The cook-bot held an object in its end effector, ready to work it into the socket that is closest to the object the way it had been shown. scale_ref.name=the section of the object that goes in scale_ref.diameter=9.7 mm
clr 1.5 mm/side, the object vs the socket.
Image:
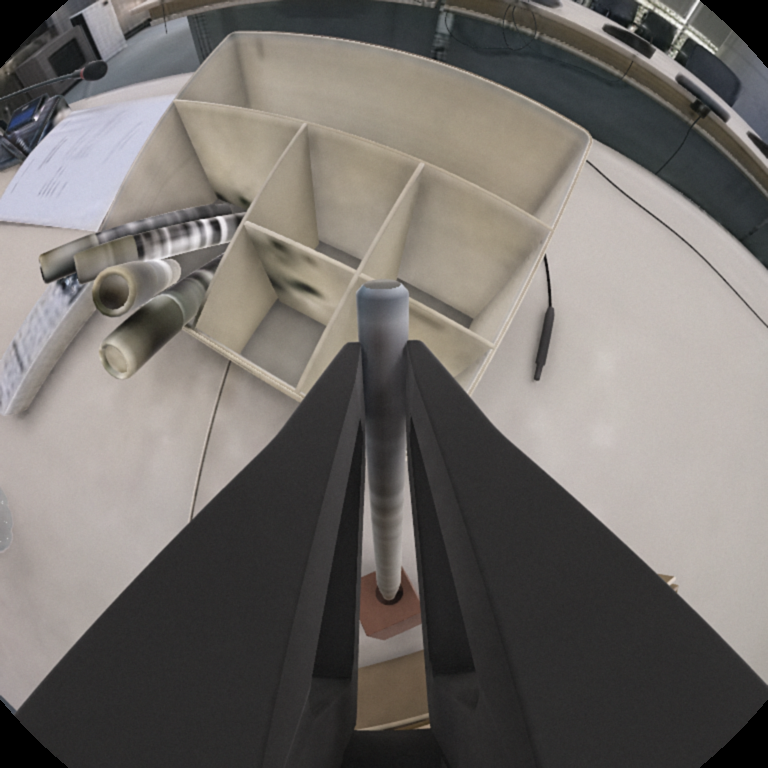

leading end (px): [388, 595]
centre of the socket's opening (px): [389, 592]
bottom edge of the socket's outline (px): [389, 605]
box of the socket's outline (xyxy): [375, 579, 403, 605]
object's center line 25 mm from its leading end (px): [388, 572]
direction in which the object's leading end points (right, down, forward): [0.02, 0.84, 0.54]
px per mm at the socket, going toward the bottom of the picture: 2.0
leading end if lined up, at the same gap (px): [388, 591]
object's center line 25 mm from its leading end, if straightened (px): [377, 584]
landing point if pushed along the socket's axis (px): [389, 595]
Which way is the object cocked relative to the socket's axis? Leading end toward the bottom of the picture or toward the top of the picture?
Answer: down
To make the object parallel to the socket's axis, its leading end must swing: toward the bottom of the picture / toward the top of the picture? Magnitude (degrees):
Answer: 11.4 deg up
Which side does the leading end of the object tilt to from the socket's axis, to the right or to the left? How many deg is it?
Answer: 10.1 deg left
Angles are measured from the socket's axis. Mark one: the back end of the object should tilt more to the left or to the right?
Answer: left
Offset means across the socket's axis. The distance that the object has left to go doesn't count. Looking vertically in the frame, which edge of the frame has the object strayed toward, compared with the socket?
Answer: The bottom edge
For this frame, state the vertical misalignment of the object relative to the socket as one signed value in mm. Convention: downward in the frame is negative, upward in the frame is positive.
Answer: -1.9 mm
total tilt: 15.3 deg
